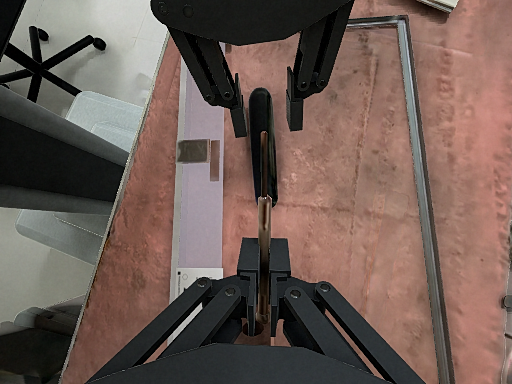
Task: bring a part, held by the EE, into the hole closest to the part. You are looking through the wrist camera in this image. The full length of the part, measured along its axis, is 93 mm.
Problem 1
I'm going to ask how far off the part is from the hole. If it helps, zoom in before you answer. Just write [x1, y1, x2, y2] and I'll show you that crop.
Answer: [200, 250, 320, 370]
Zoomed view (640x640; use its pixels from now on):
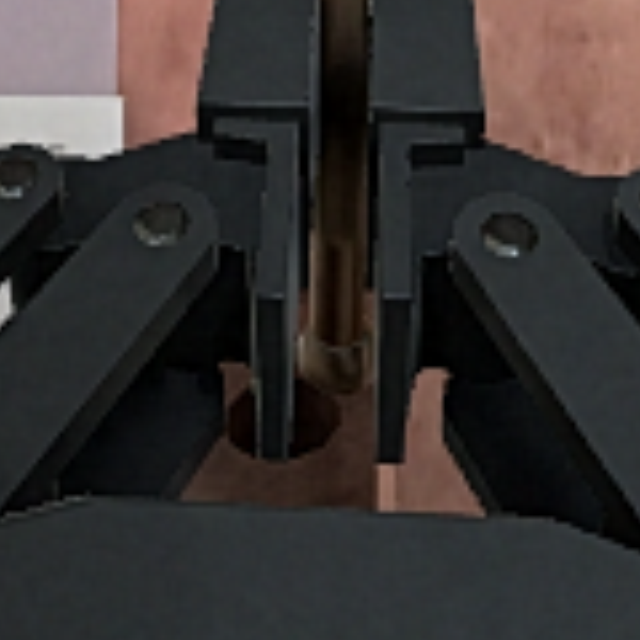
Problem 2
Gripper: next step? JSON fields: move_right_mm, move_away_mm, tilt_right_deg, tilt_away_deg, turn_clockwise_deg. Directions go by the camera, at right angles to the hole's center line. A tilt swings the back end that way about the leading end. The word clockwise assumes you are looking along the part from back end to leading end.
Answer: {"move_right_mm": -5.9, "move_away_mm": 0.7, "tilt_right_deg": -2, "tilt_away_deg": 19, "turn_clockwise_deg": 0}
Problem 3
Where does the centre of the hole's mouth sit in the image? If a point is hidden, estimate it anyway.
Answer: [282, 417]
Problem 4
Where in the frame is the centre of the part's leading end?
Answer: [339, 361]
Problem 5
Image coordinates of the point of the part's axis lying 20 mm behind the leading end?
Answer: [341, 209]
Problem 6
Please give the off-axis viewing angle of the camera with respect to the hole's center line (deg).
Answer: 53
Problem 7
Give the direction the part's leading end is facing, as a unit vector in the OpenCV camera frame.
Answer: [0.01, 0.90, 0.43]
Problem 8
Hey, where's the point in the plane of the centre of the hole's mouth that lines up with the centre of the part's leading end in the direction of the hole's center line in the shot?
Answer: [343, 416]
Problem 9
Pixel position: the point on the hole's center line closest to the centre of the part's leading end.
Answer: [277, 361]
